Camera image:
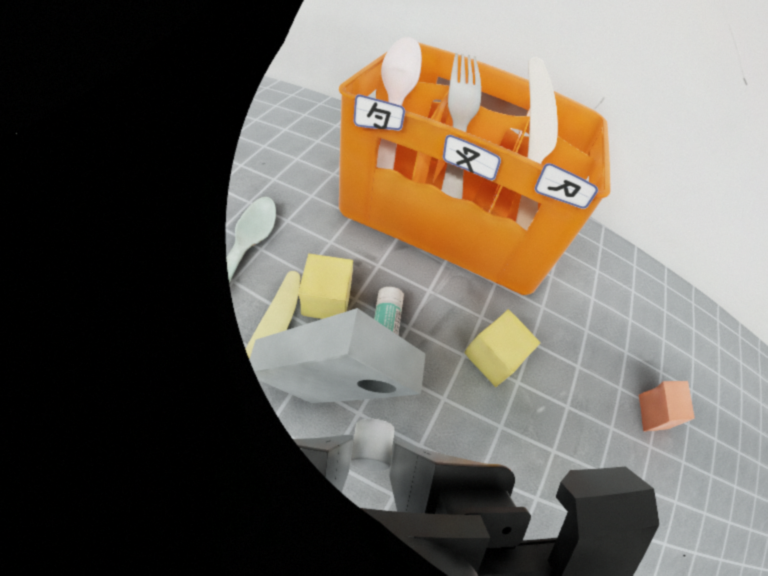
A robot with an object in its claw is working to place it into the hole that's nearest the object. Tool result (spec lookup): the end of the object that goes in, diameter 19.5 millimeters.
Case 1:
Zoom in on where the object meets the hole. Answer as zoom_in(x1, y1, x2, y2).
zoom_in(320, 340, 460, 480)
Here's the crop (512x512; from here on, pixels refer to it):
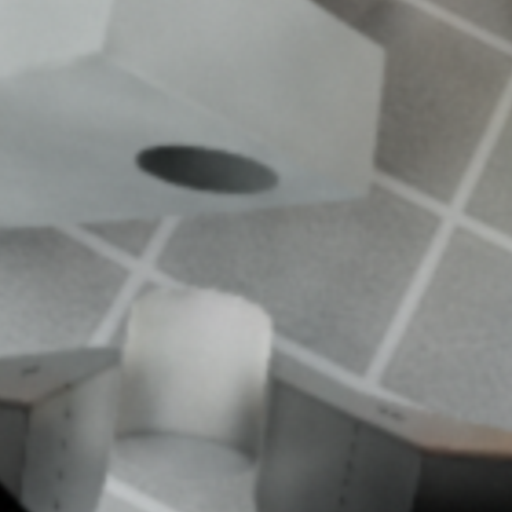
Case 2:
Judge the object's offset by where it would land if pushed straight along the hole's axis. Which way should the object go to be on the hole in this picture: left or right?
left
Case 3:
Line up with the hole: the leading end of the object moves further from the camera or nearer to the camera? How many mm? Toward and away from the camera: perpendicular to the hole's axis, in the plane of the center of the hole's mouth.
0 mm
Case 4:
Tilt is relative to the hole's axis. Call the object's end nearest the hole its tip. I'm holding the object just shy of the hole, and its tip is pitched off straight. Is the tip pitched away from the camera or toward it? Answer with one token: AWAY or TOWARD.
AWAY
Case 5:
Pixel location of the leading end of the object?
(201, 317)
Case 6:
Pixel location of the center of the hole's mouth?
(206, 170)
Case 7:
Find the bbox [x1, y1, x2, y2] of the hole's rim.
[135, 145, 279, 193]
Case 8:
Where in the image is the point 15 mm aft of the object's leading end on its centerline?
(187, 416)
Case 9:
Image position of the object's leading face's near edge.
(206, 288)
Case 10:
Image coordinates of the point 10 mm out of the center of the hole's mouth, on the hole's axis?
(195, 236)
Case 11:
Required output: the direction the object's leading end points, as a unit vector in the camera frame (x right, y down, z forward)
[0.11, -0.69, 0.72]
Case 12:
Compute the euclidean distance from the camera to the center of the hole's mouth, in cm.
19.9 cm
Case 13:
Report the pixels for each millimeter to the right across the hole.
7.0
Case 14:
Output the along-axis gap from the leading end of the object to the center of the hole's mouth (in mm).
22
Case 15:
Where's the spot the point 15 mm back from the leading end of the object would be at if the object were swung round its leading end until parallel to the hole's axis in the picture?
(184, 422)
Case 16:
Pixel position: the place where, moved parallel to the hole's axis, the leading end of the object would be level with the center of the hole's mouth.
(225, 173)
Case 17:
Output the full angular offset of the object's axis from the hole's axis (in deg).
13
